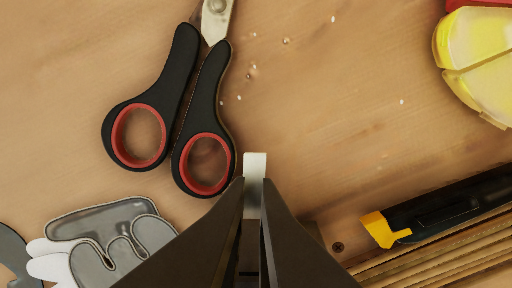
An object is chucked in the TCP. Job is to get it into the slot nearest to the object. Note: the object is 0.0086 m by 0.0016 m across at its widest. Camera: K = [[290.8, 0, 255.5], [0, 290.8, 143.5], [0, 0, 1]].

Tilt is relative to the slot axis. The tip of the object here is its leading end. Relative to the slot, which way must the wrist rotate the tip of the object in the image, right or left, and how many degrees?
Right, 2.8 degrees
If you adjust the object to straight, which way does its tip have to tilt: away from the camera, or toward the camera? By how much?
Toward the camera, 13.1 degrees
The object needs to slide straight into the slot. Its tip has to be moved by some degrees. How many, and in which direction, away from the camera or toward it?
13.1 degrees, toward the camera.
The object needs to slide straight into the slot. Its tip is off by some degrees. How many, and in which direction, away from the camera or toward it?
13.1 degrees, away from the camera.
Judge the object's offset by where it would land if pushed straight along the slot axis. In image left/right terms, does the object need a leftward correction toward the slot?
Yes
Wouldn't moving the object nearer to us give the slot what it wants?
Yes
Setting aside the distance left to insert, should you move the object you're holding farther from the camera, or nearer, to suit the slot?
Nearer
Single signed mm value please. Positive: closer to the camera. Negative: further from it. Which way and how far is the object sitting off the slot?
-8.4
